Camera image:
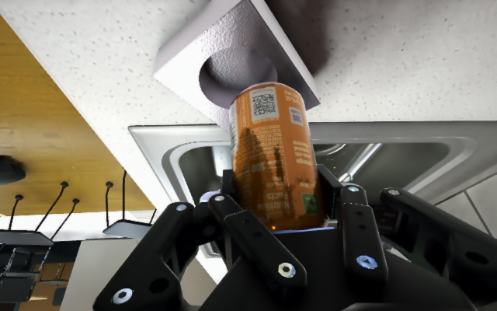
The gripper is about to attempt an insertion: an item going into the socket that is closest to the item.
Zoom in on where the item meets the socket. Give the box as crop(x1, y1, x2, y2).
crop(110, 0, 390, 280)
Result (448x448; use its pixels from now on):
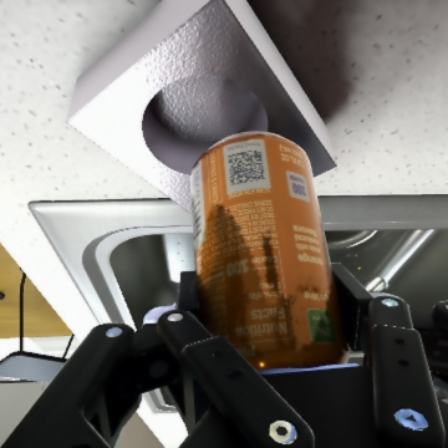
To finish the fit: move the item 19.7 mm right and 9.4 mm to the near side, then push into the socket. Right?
No. That move goes the wrong way. Tilt the item's back end 9.4 degrees to the near side, pivoting on its leading end. Move the item 19.7 mm left and 9.4 mm to the near side. Then push it straight in.
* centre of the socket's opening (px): (205, 132)
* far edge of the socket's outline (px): (211, 176)
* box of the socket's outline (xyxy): [141, 75, 267, 176]
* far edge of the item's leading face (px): (248, 188)
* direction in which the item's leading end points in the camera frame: [-0.07, -0.91, 0.40]
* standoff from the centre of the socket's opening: 13.2 mm
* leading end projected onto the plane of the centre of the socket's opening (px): (246, 143)
